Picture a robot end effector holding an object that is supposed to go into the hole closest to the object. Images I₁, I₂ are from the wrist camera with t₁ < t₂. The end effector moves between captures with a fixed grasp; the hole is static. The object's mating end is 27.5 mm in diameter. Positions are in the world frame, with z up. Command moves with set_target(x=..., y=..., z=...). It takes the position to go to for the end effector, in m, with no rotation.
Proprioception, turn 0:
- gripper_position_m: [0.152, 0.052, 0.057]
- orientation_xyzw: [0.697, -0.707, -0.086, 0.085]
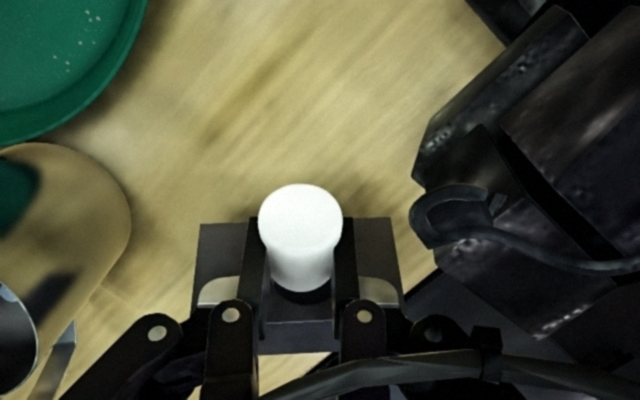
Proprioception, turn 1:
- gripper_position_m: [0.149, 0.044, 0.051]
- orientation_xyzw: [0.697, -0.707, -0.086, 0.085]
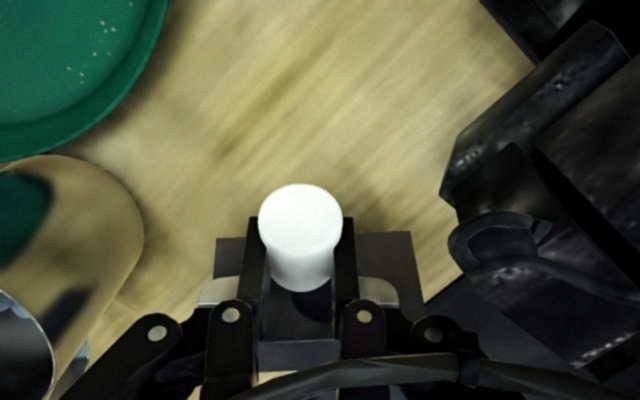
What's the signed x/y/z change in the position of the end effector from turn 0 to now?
[-0.003, -0.008, -0.006]
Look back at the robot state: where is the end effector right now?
[0.149, 0.044, 0.051]
